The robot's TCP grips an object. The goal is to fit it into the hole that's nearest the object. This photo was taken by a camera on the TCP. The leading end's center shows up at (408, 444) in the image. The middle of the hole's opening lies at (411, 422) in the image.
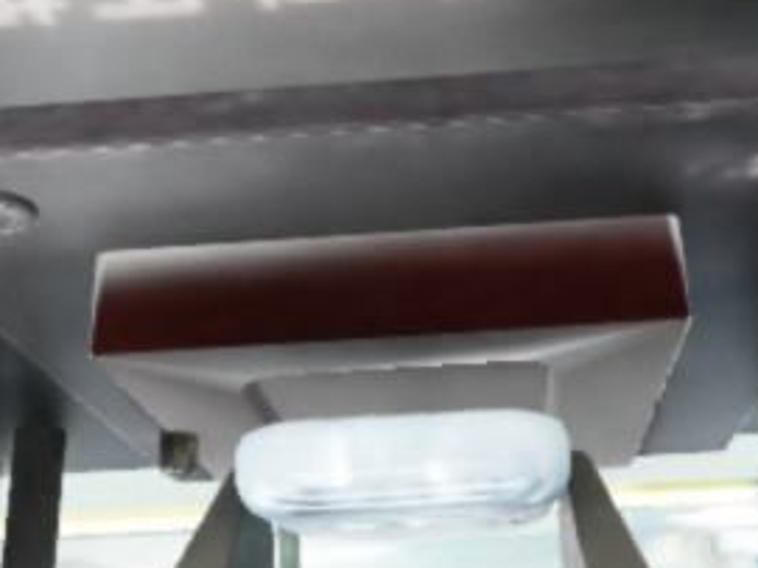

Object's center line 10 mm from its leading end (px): (411, 521)
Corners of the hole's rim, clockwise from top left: (227, 378), (565, 357), (551, 457), (295, 471)
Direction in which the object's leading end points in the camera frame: [-0.05, -0.97, 0.24]
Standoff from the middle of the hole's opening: 14 mm
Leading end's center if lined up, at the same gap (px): (413, 504)
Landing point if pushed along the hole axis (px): (405, 347)
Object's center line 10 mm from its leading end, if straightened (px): (411, 520)

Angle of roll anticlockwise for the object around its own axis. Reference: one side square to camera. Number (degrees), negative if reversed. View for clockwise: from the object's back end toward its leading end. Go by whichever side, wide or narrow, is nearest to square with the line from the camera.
3

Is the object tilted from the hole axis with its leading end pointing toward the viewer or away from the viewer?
Toward

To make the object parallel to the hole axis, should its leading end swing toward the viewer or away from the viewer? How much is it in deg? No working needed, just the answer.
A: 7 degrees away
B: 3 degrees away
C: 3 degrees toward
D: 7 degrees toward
A

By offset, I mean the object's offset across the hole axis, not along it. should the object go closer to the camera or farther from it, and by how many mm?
farther from the camera, 34 mm

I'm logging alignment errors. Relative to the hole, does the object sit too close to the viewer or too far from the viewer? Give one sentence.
It sits too close to the viewer.
